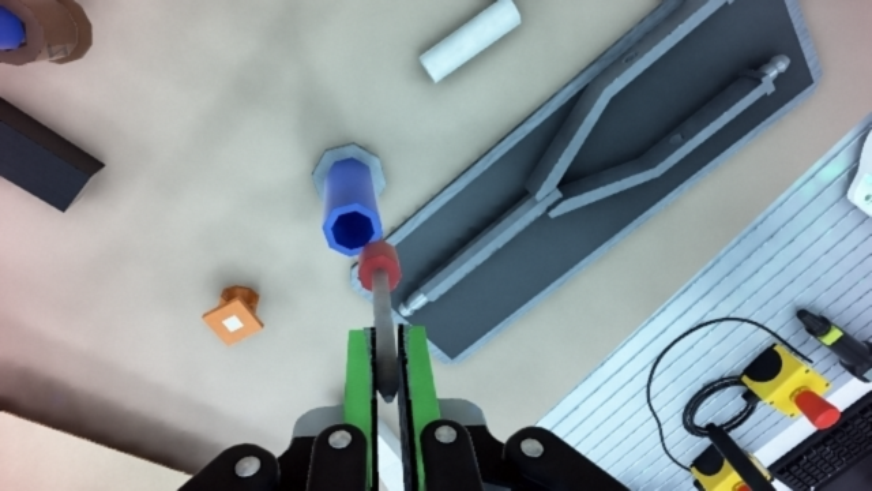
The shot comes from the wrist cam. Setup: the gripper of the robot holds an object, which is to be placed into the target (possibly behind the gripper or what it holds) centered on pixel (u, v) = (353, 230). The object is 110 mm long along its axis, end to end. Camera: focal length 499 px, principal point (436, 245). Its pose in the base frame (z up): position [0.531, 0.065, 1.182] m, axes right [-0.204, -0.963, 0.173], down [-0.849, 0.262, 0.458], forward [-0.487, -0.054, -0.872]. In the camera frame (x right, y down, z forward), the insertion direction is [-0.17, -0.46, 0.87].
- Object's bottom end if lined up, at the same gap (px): (354, 259)
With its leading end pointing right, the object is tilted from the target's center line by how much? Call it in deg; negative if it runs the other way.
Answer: +2
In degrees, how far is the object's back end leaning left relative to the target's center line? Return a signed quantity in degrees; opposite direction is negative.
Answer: +2
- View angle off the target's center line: 26 degrees
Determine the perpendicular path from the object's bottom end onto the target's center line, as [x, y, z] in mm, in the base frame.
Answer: [2.7, 10.9, 0.0]
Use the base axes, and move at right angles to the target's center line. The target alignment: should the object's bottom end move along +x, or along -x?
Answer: +x
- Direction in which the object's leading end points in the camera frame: [-0.13, -0.33, 0.93]
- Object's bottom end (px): (378, 258)
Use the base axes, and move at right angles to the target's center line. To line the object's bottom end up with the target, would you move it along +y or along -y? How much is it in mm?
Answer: 11 mm +y
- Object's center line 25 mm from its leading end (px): (380, 278)
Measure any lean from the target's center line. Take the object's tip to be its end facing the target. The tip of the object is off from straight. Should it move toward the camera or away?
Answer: toward
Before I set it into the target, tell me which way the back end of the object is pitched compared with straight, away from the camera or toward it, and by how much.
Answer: Toward the camera by 8°
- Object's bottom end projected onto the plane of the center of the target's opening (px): (374, 229)
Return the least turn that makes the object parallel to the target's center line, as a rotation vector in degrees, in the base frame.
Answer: [0, -8, 0]
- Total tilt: 8 degrees
